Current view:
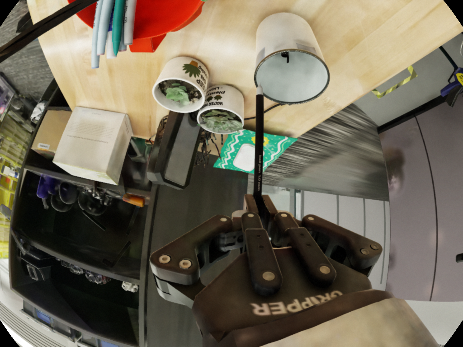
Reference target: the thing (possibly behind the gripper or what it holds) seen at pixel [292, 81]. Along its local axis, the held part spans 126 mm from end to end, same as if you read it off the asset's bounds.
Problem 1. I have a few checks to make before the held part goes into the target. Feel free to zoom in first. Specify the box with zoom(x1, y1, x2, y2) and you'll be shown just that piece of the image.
zoom(160, 0, 370, 210)
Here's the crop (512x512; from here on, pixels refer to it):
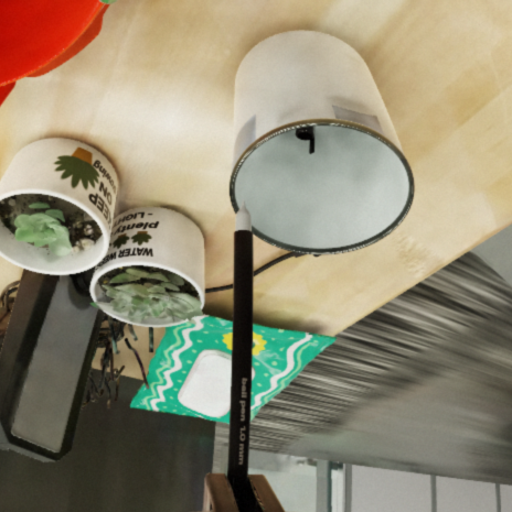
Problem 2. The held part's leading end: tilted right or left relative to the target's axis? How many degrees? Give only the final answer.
1.4° right
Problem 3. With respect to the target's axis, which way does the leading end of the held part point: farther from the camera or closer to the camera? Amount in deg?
17.9° closer
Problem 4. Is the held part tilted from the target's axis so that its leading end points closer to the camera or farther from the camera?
closer
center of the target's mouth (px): [323, 197]
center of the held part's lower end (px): [243, 199]
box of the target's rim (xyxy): [234, 127, 409, 253]
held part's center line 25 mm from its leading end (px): [243, 257]
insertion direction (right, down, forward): [0.09, -0.95, 0.31]
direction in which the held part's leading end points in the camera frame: [0.04, -1.00, 0.01]
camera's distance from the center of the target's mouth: 19.0 cm
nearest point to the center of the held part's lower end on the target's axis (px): [323, 202]
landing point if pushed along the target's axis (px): [243, 195]
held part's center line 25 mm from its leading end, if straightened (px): [242, 247]
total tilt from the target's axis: 17.9°
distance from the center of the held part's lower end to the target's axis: 31.5 mm
